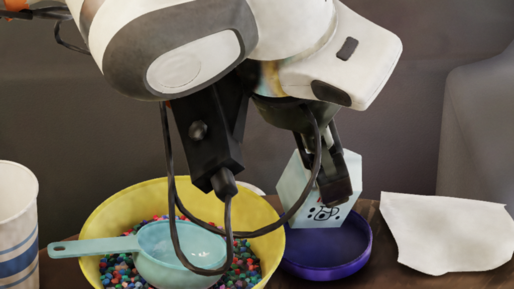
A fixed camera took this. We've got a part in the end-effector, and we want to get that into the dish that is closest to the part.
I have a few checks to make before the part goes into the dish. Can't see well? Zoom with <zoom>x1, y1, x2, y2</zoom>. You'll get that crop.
<zoom>210, 69, 430, 289</zoom>
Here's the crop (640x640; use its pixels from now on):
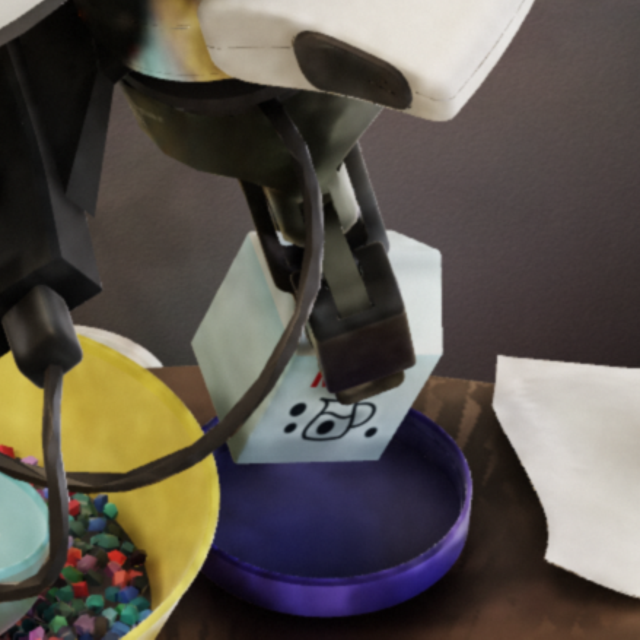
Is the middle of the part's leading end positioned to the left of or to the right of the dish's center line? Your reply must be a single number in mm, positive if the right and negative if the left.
-12.2
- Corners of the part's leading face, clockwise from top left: (189, 343), (332, 340), (378, 461), (232, 466)
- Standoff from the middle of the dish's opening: 14.2 mm
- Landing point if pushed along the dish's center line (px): (283, 436)
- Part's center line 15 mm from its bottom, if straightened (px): (283, 365)
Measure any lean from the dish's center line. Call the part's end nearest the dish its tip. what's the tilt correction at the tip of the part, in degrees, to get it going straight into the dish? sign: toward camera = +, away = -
+10°
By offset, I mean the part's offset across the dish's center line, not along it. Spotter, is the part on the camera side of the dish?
No
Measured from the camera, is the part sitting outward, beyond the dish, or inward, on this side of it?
Outward
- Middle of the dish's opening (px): (322, 480)
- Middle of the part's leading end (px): (283, 402)
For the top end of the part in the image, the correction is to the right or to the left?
left
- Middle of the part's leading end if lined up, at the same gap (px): (322, 446)
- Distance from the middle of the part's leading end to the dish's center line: 24.2 mm
